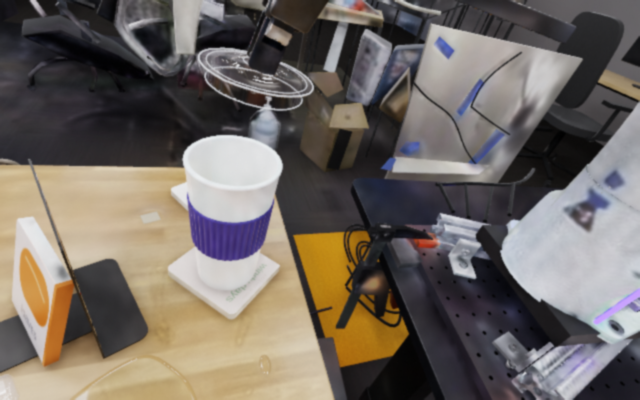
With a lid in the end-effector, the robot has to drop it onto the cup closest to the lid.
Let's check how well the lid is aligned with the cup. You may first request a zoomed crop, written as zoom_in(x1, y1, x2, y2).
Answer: zoom_in(100, 0, 330, 230)
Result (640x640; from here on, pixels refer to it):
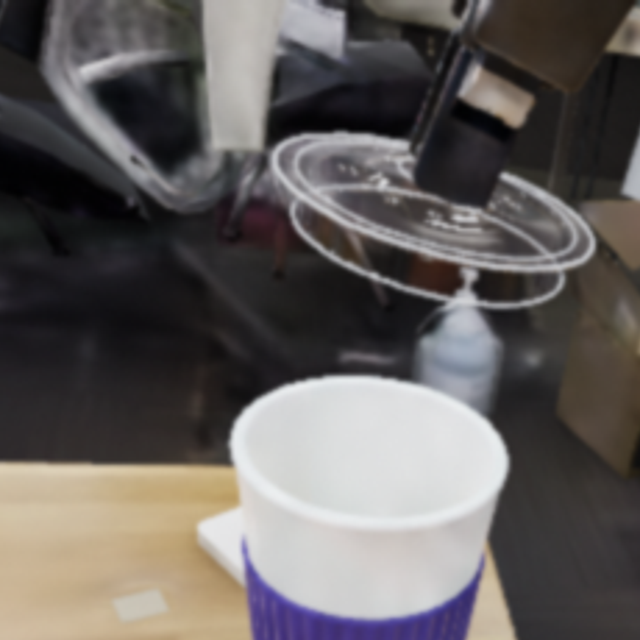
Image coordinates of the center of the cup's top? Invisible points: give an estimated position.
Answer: (375, 442)
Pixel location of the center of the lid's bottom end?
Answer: (432, 244)
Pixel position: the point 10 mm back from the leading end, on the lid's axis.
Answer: (439, 211)
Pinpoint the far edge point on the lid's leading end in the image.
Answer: (434, 200)
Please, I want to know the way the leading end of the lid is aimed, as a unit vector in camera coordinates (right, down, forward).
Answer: [-0.30, 0.77, 0.57]
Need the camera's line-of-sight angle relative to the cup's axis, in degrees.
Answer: 56.9°
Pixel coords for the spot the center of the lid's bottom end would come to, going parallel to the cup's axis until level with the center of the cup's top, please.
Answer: (414, 427)
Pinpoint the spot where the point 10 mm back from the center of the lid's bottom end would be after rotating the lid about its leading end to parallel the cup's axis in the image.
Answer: (436, 211)
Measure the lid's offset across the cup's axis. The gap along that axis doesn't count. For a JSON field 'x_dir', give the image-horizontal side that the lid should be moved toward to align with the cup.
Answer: left
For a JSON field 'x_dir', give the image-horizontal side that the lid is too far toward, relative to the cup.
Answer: right
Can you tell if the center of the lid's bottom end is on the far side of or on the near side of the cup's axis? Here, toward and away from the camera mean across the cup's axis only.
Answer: far side
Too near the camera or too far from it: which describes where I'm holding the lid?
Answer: Too far from it.
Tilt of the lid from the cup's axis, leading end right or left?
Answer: left
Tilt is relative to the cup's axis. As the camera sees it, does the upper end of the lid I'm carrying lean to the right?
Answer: Yes
